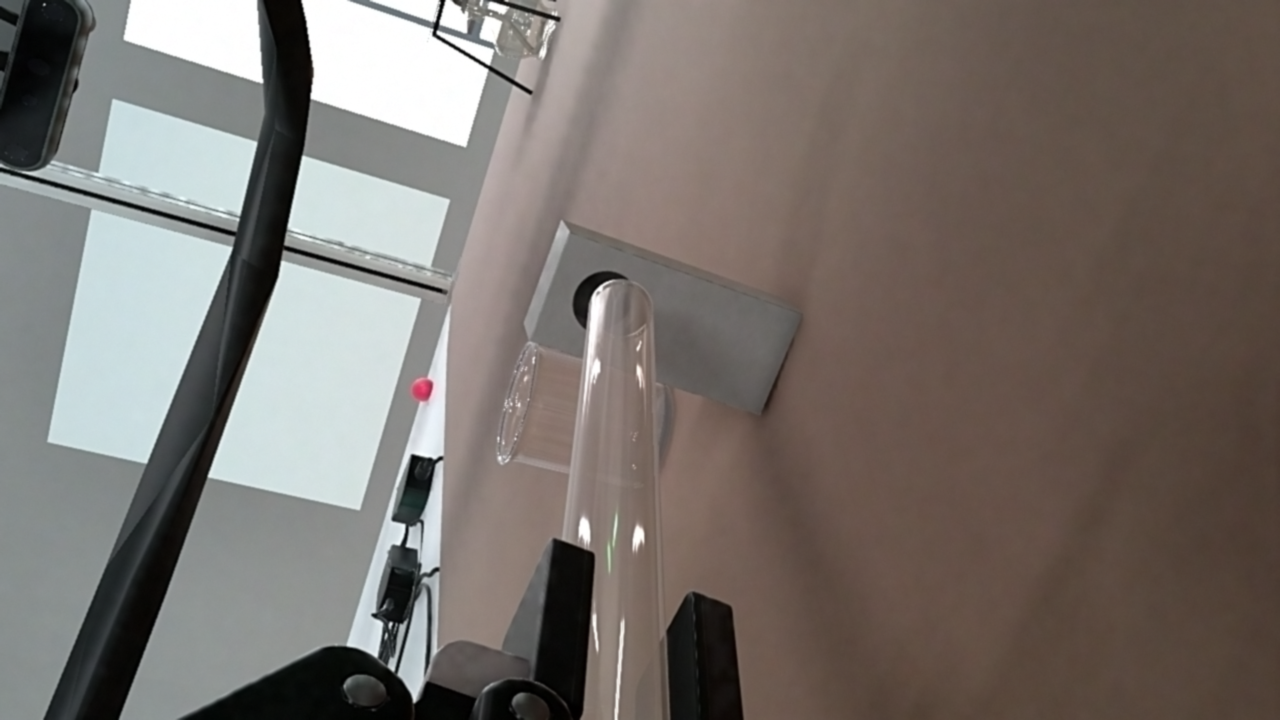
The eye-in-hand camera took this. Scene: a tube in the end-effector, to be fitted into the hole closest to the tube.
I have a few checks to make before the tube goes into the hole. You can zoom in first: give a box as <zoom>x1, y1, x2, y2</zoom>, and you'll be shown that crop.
<zoom>530, 170, 750, 390</zoom>
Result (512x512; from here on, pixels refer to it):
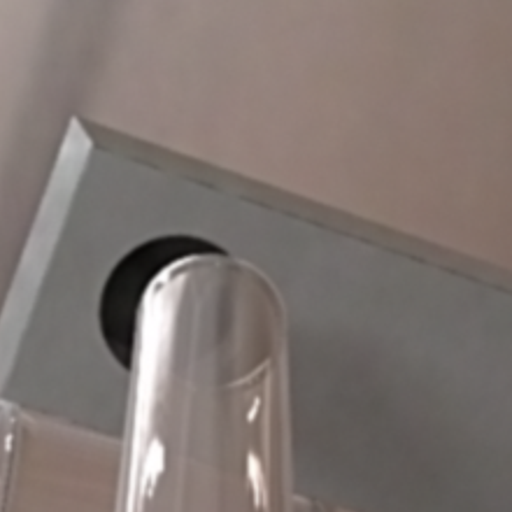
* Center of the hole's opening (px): (175,310)
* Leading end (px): (211,324)
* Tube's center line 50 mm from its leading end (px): (205,492)
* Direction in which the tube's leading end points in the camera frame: [0.00, -0.39, 0.92]
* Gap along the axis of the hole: 9 mm
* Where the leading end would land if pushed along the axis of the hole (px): (200,307)
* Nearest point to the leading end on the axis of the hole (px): (186,328)

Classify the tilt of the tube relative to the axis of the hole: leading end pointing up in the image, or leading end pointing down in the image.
Up

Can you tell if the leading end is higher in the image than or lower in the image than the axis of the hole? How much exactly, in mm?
0 mm

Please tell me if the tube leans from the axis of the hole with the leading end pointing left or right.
Right

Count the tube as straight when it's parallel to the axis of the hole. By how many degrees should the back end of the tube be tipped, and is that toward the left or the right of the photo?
10.1°, toward the right.
